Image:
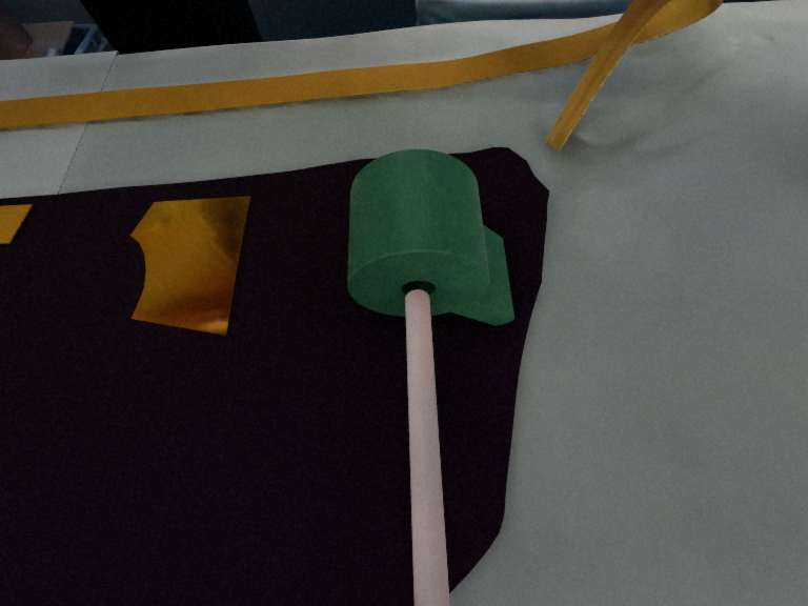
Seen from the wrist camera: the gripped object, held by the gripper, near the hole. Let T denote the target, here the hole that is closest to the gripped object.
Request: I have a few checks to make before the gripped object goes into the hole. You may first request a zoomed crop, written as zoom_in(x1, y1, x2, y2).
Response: zoom_in(360, 270, 470, 380)
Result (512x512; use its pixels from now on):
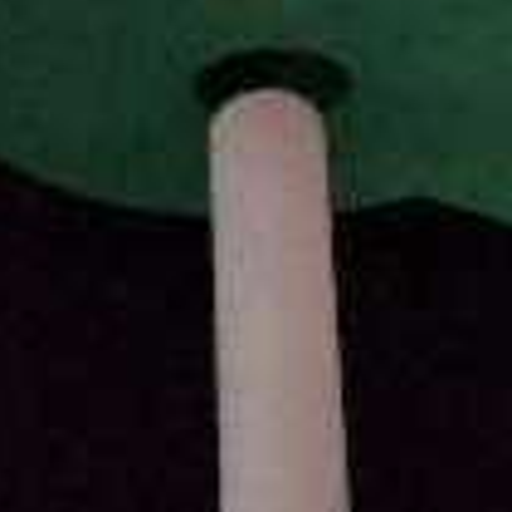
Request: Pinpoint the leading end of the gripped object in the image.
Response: x=266, y=116
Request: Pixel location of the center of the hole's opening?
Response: x=271, y=87
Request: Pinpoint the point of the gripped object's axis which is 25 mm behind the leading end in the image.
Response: x=280, y=418
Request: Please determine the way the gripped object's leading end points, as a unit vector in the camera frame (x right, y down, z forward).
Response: [-0.02, -0.84, 0.54]
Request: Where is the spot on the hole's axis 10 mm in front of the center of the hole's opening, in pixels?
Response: x=276, y=207
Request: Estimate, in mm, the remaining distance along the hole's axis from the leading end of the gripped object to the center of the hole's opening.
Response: 2 mm
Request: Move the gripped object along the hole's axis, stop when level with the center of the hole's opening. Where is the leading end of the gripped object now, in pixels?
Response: x=265, y=88
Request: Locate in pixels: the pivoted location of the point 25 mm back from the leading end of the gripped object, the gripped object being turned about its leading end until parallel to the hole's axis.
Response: x=280, y=434
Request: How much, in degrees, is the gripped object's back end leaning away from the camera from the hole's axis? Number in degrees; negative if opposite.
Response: -7
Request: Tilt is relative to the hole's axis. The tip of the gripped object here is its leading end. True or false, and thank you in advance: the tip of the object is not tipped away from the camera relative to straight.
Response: False
